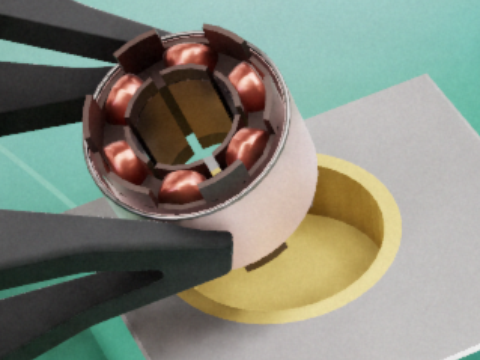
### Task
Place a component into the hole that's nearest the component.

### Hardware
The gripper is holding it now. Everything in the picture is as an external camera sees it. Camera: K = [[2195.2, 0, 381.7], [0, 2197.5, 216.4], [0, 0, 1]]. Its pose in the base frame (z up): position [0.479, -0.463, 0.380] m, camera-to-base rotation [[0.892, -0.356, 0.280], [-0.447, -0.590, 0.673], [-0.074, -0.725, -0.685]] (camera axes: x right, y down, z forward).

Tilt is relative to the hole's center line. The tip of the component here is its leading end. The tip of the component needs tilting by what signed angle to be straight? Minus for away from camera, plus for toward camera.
+19°
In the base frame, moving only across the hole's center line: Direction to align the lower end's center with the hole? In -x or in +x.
+x
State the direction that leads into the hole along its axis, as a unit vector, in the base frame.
[0.00, 0.00, -1.00]
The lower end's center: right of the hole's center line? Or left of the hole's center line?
Left
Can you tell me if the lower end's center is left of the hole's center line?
Yes
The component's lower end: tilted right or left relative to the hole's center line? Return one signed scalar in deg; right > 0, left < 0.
10
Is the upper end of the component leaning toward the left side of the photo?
Yes
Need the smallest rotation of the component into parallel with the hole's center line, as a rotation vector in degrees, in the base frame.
[-15, 15, 0]
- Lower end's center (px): (226, 194)
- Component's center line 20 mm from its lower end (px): (202, 153)
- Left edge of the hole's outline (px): (172, 251)
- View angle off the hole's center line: 47 deg
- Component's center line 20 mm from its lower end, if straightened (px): (214, 127)
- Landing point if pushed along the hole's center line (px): (234, 241)
